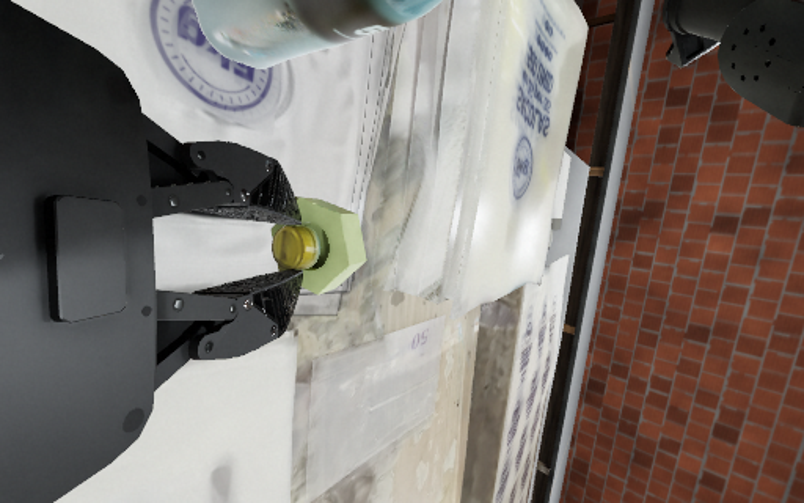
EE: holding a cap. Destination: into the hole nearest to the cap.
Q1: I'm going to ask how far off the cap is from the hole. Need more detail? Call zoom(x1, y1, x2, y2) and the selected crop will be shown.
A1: zoom(210, 200, 370, 360)
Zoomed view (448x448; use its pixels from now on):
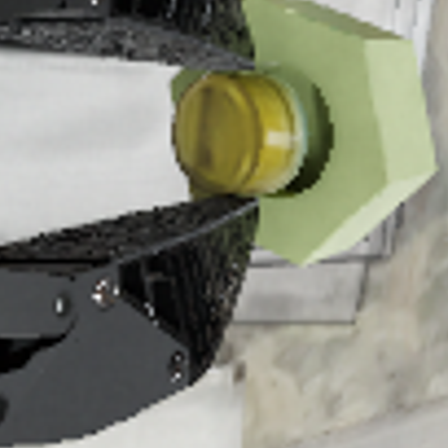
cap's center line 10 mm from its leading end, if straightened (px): [230, 137]

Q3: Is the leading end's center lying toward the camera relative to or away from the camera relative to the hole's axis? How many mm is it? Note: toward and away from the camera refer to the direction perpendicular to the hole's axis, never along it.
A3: away, 2 mm

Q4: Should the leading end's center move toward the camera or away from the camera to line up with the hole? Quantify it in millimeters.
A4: toward, 2 mm

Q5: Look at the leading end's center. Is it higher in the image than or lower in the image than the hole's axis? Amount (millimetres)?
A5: 0 mm
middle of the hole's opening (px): [273, 131]

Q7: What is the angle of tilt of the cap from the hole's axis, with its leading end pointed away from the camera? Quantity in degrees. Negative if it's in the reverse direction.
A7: -4

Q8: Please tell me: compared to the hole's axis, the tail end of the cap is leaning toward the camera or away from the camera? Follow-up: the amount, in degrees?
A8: away, 4 degrees

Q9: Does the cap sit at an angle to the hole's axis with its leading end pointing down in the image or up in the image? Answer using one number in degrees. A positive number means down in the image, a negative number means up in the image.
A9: 4
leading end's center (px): [259, 133]
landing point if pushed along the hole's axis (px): [267, 132]
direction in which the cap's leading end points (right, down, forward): [0.42, -0.03, 0.91]
